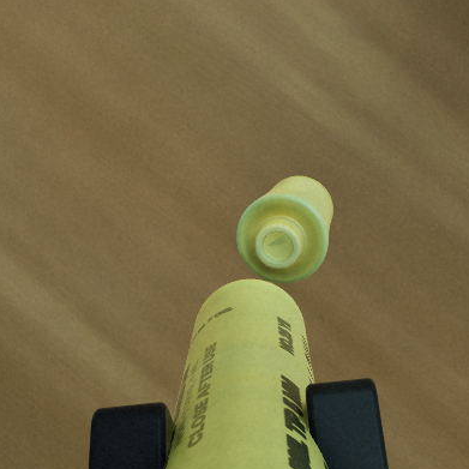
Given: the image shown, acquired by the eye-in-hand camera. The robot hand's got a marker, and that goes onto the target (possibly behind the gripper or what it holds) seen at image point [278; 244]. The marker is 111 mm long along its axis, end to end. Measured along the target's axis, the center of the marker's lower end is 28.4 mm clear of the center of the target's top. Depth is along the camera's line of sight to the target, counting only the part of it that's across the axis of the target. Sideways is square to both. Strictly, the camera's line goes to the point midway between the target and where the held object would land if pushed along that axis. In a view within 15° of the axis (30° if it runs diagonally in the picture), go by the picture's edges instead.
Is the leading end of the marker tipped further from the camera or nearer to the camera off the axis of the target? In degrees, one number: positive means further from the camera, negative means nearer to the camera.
12.7
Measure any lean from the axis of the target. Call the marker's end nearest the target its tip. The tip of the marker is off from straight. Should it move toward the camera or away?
toward
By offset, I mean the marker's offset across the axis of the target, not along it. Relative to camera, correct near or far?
Near
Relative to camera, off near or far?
Far
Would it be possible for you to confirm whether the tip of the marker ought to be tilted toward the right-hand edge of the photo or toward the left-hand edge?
It ought to be tilted toward the right-hand edge.
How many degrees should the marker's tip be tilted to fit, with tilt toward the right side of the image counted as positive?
6.1°
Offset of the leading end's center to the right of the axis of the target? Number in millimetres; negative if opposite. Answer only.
3.1
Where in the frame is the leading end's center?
[249, 332]
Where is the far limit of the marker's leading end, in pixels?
[224, 381]
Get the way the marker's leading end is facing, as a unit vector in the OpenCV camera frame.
[-0.05, 0.00, 1.00]
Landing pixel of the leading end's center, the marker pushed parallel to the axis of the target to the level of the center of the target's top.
[279, 276]
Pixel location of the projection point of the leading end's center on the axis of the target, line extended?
[248, 295]
